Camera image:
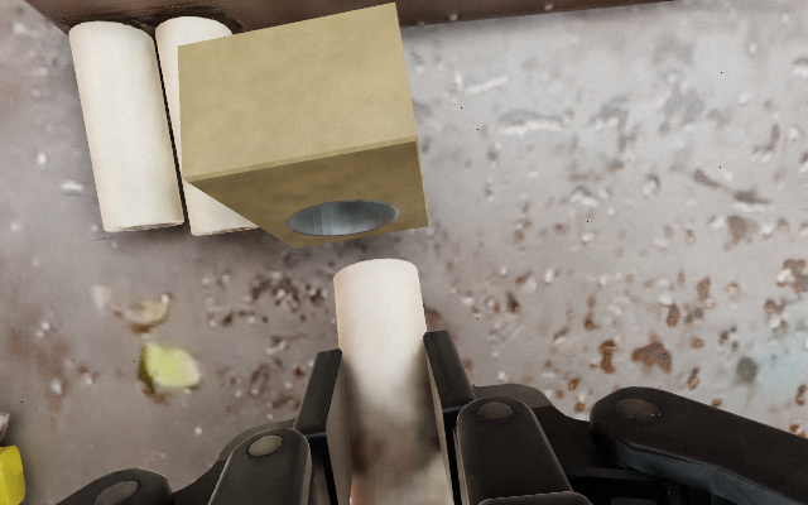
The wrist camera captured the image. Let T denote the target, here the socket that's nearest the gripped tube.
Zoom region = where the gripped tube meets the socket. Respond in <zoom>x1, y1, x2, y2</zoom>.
<zoom>190, 55, 640, 505</zoom>
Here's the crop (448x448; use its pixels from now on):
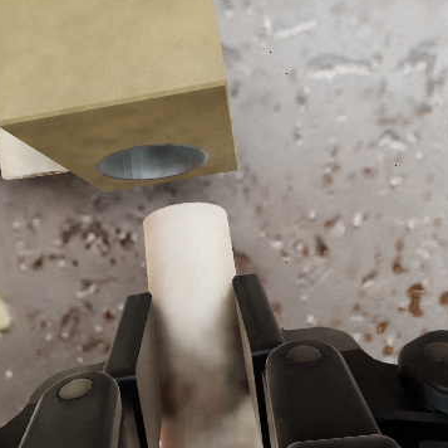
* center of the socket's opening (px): (153, 163)
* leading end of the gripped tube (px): (185, 217)
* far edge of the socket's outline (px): (157, 177)
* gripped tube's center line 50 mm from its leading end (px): (210, 427)
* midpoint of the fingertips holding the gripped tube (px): (198, 321)
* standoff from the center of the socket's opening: 12 mm
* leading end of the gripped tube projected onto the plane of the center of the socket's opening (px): (179, 173)
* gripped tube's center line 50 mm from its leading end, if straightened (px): (212, 419)
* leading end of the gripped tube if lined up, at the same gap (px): (159, 212)

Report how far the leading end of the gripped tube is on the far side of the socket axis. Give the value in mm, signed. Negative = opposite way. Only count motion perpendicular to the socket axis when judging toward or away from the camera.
11

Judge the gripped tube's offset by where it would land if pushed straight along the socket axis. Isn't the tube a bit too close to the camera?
No

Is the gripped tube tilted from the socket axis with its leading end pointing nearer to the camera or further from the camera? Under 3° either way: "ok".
further

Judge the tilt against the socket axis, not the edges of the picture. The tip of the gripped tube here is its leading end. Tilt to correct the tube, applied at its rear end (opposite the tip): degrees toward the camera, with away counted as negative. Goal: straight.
-9°

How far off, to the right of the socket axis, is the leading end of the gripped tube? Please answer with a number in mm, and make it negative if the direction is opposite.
6

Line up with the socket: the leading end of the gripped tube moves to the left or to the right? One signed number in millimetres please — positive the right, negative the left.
-6
